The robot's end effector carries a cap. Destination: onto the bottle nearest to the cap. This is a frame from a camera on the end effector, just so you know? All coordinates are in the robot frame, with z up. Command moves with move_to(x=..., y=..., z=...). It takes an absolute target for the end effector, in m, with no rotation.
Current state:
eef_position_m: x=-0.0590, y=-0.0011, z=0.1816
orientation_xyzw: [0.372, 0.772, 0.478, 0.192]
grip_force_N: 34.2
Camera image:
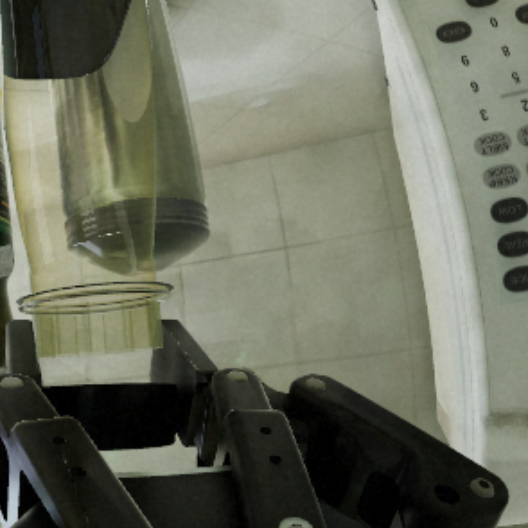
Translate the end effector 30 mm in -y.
move_to(x=-0.0590, y=-0.0311, z=0.1816)
